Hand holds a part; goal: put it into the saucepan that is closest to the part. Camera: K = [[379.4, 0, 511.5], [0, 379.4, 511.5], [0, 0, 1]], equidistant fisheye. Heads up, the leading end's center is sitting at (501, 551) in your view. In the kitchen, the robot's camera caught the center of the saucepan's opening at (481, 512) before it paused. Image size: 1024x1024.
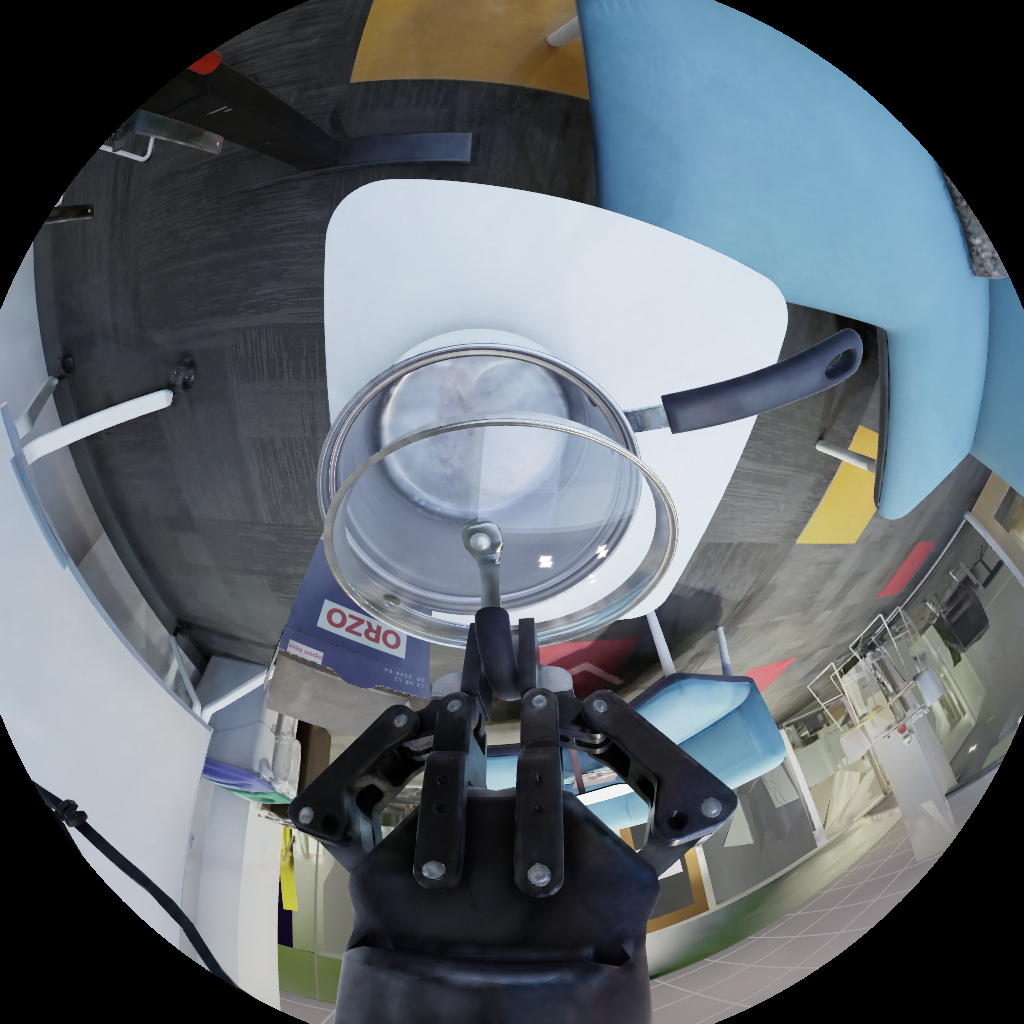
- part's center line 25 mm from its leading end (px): (503, 594)
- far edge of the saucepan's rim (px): (491, 612)
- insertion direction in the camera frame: [-0.09, -0.61, 0.79]
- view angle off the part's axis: 51°
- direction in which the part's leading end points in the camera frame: [-0.04, -0.71, 0.71]
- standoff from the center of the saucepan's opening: 22.6 mm
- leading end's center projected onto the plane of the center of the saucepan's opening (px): (498, 523)
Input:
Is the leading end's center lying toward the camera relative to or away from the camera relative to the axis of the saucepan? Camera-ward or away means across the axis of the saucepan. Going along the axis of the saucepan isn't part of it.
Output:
away
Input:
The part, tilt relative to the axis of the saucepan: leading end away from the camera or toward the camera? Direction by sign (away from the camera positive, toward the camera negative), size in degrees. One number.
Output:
-7
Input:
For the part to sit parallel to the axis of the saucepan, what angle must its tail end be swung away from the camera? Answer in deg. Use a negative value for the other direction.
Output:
-7
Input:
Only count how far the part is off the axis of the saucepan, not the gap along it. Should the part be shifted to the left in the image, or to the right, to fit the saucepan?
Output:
It should be shifted to the left.
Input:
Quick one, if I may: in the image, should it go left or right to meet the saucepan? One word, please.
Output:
left
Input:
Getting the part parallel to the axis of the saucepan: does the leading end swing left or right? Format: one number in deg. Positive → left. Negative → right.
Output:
+3
